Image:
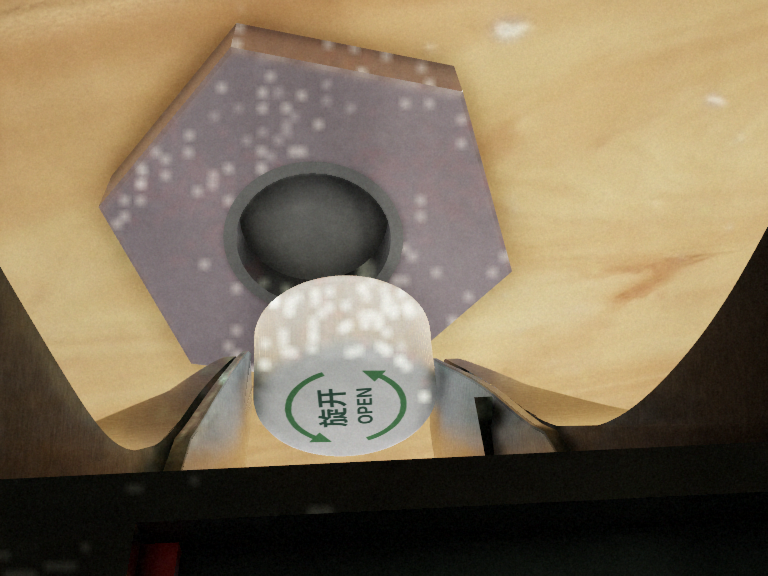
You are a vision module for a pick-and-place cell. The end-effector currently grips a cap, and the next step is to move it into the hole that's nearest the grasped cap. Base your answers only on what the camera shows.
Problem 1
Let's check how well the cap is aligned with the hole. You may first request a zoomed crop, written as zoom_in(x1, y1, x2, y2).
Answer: zoom_in(110, 130, 540, 560)
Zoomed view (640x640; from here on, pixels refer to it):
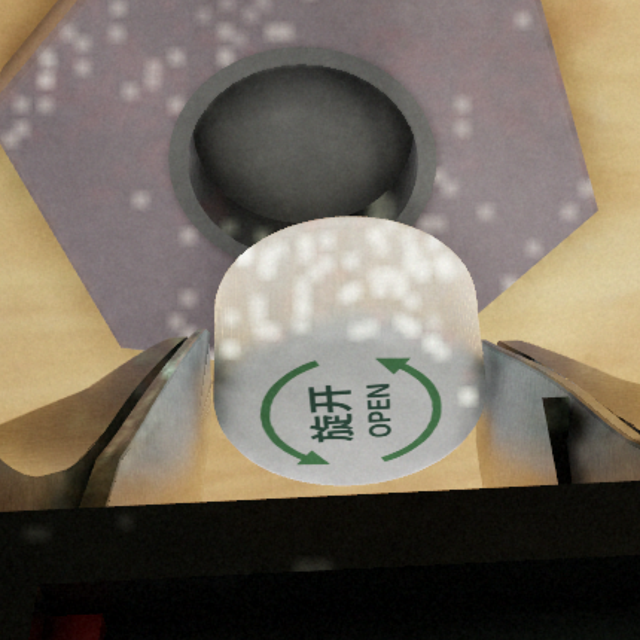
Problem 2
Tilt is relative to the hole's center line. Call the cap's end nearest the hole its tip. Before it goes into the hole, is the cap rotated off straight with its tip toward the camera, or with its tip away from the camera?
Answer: It's rotated with its tip toward the camera.
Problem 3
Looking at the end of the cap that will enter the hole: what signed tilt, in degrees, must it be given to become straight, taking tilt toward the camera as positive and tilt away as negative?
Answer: -8.8°
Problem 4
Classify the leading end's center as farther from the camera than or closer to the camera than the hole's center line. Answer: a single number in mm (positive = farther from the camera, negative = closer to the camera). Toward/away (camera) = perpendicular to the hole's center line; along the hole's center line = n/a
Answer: -0.7
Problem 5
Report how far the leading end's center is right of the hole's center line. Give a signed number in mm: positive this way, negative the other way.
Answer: 5.2
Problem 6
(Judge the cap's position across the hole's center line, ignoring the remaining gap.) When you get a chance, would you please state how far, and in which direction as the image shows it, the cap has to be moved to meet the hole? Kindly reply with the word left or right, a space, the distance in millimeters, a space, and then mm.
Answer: left 5.2 mm
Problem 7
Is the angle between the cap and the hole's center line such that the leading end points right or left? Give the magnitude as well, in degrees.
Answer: left, 0.9 deg
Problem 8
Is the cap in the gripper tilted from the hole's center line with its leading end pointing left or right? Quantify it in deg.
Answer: left, 0.9 deg
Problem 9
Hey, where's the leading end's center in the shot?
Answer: (346, 310)
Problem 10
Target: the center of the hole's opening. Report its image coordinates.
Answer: (303, 166)
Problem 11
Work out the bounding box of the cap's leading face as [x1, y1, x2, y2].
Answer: [215, 215, 475, 392]
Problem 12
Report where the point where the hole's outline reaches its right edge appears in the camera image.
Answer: (417, 166)
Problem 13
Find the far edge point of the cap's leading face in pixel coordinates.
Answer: (345, 392)
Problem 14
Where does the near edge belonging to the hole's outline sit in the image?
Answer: (301, 64)
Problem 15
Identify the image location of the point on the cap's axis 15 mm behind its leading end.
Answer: (351, 412)
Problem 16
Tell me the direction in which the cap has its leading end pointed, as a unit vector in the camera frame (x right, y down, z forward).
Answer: [-0.07, -0.70, 0.71]
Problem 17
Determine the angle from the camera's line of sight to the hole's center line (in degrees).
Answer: 32.3 deg
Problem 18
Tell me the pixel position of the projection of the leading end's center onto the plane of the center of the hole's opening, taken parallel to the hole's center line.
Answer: (341, 162)
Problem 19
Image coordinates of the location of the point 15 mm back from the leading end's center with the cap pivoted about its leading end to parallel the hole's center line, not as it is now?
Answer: (349, 397)
